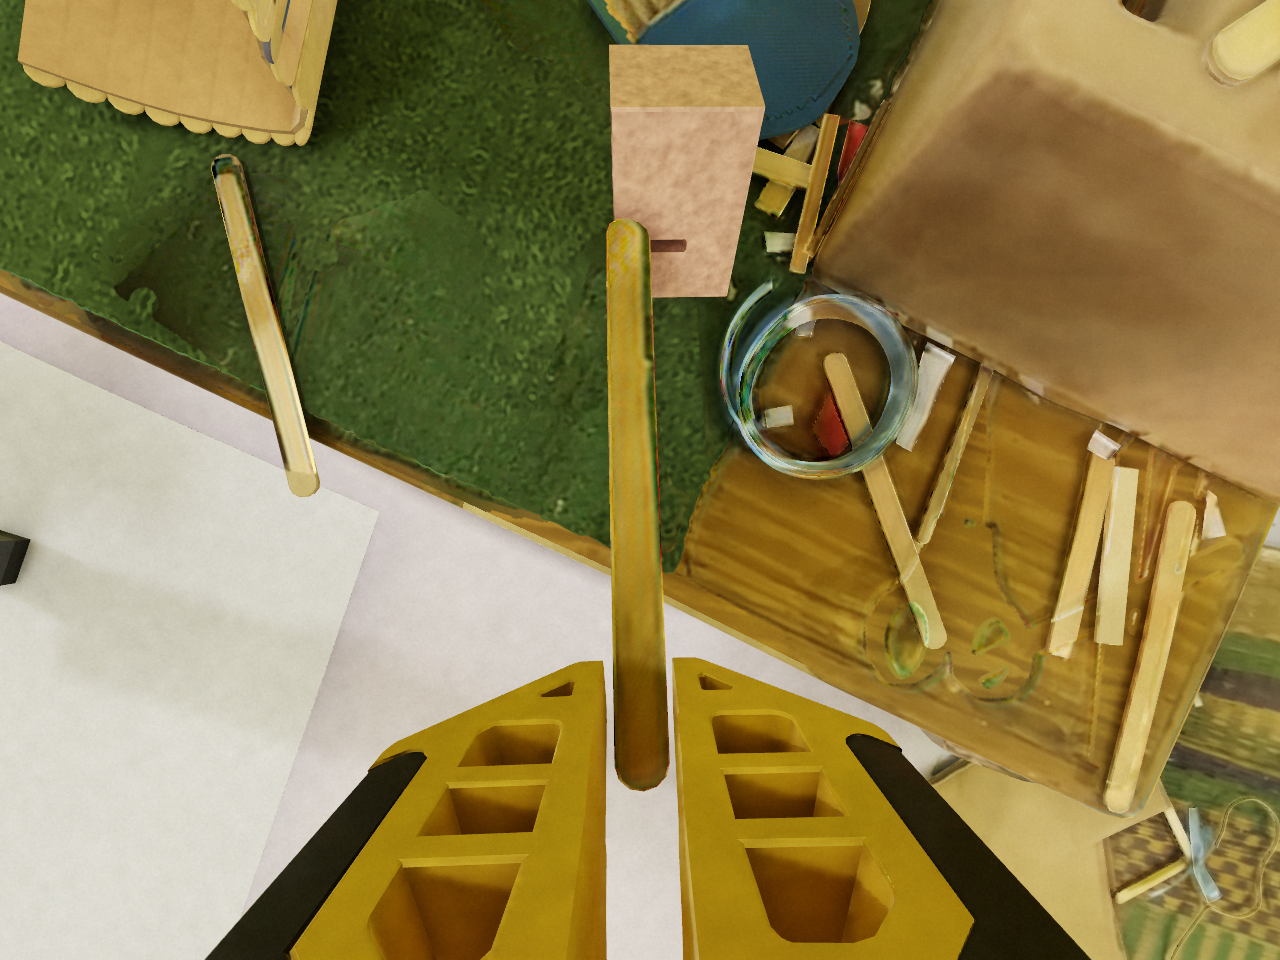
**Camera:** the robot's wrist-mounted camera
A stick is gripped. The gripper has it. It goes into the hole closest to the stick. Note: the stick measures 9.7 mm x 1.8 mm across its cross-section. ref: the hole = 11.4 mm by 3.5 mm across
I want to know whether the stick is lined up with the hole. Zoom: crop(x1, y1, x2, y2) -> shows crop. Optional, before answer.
crop(440, 140, 730, 430)
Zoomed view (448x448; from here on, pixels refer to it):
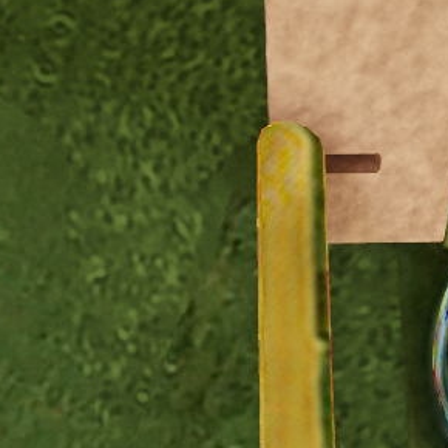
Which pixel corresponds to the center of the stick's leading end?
(289, 123)
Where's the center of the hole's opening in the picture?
(344, 163)
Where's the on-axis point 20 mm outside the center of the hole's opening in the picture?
(352, 256)
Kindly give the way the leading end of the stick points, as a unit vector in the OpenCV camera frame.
[-0.03, -0.97, 0.23]
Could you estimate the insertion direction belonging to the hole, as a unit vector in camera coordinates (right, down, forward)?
[-0.04, -0.88, 0.48]
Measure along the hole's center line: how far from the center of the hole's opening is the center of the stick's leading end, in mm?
2.8 mm
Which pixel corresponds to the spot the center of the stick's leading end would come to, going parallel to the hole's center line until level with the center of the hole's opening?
(289, 111)
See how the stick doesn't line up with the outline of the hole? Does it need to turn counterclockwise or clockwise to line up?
counterclockwise
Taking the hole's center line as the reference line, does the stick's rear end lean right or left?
left
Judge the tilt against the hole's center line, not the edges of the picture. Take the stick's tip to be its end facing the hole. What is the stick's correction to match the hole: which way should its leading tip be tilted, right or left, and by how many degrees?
Left, 2 degrees
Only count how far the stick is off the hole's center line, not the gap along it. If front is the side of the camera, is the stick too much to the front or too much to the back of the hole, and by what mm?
Too much to the front, 9.6 mm.
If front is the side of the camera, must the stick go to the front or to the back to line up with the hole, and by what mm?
To the back, 9.6 mm.
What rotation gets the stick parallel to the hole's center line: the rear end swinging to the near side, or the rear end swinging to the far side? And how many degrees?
near side, 16°
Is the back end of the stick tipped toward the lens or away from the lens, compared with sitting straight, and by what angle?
Away from the lens, 16°
